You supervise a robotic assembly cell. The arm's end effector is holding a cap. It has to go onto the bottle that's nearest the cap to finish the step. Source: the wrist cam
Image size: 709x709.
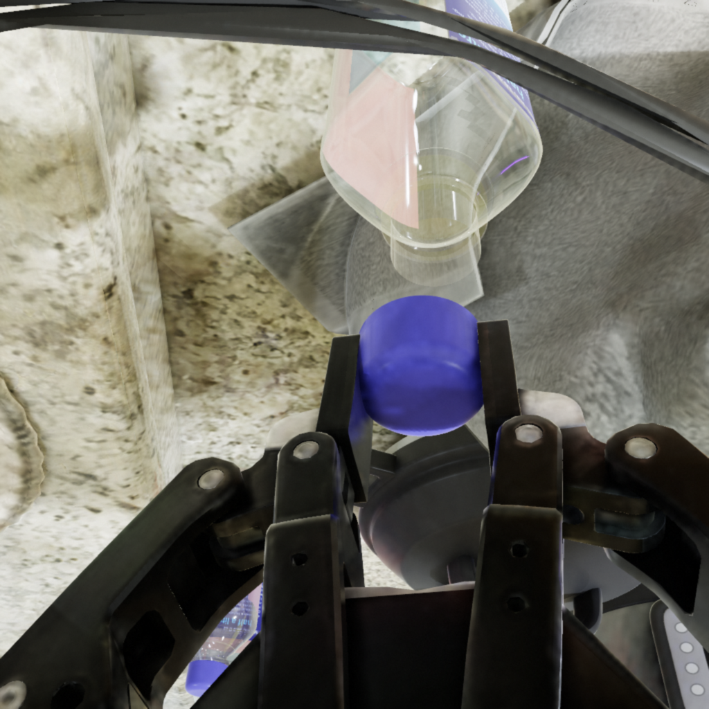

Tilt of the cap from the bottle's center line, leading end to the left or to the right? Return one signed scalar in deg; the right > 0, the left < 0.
-1
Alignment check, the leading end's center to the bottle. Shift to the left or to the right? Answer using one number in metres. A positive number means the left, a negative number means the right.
-0.005
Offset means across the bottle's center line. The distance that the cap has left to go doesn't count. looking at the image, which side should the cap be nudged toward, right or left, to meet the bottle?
right
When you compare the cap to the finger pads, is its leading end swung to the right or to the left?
left
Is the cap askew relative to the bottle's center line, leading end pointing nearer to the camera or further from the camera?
further
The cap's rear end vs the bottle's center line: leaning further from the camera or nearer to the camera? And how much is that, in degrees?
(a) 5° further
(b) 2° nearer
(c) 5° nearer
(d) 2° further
c
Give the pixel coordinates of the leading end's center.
(419, 342)
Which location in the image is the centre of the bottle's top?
(435, 253)
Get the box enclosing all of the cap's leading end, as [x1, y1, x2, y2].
[358, 294, 482, 385]
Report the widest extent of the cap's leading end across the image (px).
125
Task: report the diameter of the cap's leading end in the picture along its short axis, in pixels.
91
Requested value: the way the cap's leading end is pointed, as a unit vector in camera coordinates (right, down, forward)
[0.03, -0.69, 0.72]
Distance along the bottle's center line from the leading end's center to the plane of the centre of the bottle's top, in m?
0.034 m
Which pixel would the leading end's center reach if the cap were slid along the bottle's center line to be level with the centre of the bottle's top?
(417, 254)
